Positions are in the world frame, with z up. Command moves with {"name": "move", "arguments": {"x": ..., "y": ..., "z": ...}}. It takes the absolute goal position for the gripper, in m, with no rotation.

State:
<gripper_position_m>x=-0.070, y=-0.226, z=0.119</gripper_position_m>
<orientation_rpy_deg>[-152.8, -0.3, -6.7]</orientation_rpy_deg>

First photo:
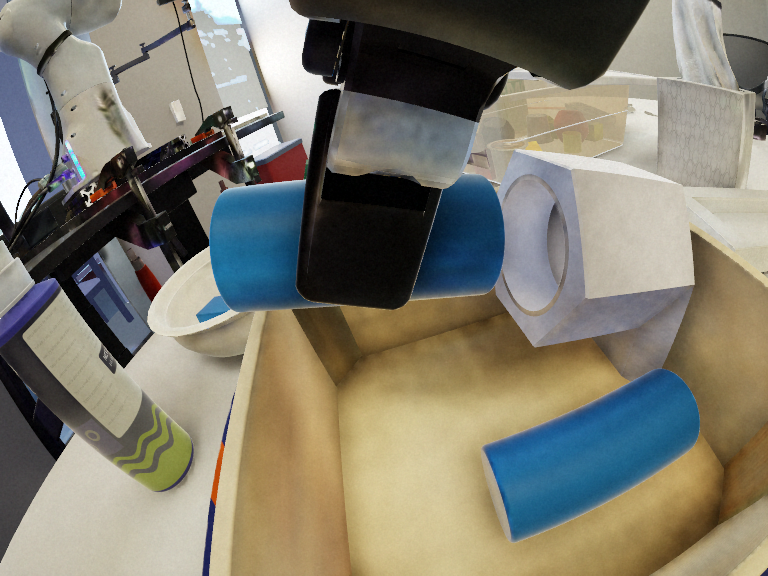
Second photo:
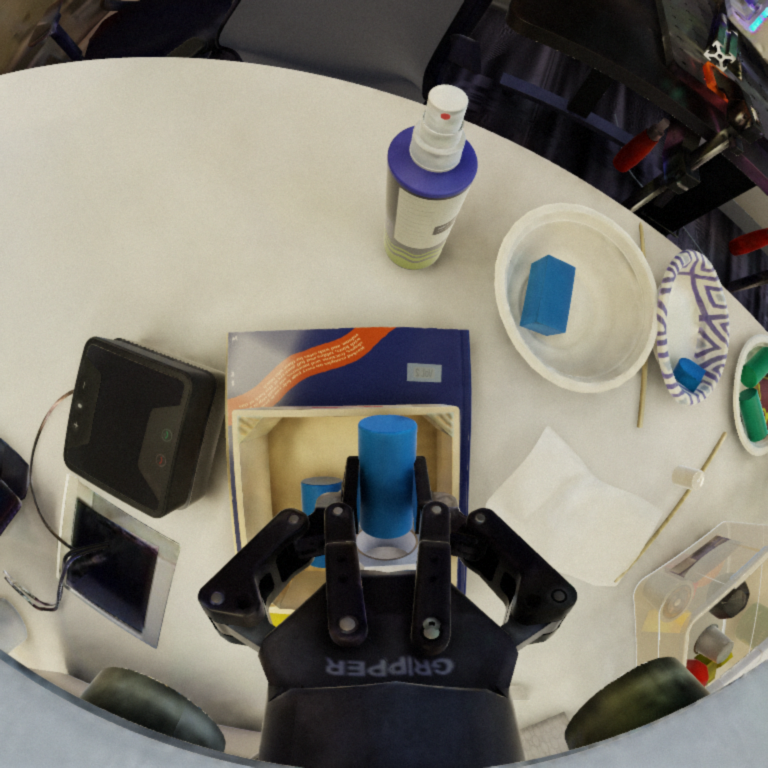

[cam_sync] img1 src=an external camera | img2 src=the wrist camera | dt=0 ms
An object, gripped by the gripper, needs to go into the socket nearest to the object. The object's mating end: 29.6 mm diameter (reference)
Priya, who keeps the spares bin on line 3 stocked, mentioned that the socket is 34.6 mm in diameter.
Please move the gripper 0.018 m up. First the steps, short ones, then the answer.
Now at x=-0.070, y=-0.226, z=0.119
Move by x=0.000, y=0.000, z=0.018
x: -0.070 + 0.000 = -0.070
y: -0.226 + 0.000 = -0.226
z: 0.119 + 0.018 = 0.137
Answer: {"name": "move", "arguments": {"x": -0.070, "y": -0.226, "z": 0.137}}
